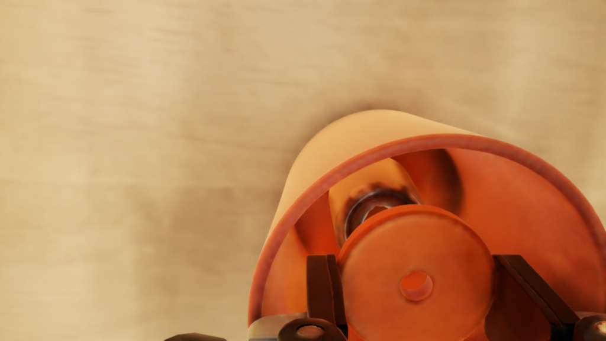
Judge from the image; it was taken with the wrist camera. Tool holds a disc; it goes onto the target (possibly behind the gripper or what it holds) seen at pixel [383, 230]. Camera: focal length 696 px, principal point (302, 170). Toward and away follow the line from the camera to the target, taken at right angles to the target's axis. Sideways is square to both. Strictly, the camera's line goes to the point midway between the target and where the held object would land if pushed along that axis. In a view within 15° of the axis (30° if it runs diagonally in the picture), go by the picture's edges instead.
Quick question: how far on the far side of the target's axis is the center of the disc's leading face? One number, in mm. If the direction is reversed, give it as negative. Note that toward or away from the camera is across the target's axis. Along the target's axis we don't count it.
2.1

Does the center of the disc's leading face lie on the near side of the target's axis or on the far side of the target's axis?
far side

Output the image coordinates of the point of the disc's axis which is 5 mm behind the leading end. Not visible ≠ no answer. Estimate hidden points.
(415, 282)

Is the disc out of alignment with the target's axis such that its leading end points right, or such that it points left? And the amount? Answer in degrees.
1 degree left

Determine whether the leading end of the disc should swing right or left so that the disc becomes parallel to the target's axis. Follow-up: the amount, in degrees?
1 degree right

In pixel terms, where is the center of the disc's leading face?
(411, 274)

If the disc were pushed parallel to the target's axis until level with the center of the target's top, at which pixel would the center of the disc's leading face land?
(393, 233)

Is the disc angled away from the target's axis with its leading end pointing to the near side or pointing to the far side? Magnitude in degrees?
1 degree to the far side

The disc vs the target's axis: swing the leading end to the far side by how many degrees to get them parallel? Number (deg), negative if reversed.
-1

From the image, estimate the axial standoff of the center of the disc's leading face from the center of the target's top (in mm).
27.3

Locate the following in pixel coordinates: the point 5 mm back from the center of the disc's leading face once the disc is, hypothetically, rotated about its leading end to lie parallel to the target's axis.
(415, 283)

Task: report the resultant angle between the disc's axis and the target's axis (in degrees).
2
